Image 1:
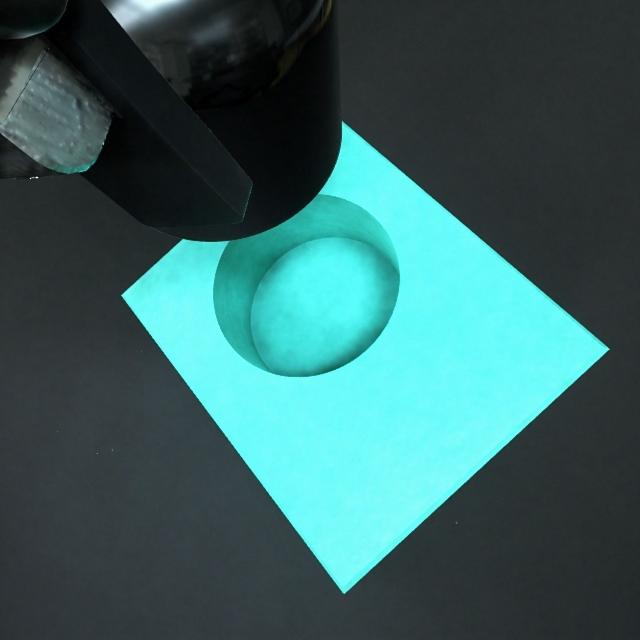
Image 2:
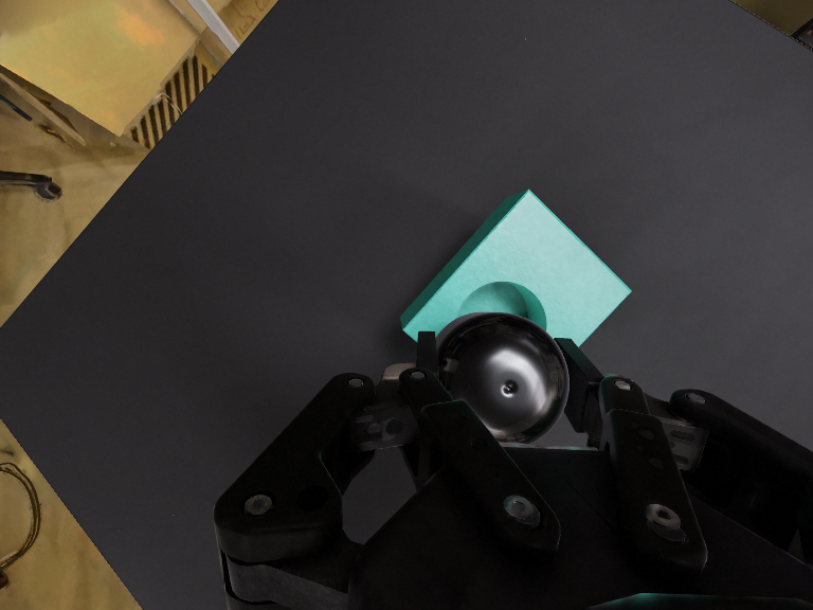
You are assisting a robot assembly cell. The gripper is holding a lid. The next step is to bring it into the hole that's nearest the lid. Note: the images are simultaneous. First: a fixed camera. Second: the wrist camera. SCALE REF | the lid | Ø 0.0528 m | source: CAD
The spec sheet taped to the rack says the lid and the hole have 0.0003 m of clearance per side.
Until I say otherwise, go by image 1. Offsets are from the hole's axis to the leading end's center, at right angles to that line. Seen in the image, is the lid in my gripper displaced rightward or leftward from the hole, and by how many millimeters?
Leftward, 7.8 mm

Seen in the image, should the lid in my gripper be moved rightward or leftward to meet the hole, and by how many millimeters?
Rightward, 7.8 mm

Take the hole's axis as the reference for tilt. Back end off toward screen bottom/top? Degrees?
Toward screen top, 3°

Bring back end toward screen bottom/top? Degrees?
Toward screen bottom, 3°

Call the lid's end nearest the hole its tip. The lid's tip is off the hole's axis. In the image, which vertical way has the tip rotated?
Down

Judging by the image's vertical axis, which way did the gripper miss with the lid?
Up

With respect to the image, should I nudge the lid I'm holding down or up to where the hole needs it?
down

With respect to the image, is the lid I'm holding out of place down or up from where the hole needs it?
up

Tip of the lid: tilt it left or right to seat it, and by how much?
Right by 11°

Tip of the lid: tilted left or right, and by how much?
Left by 11°
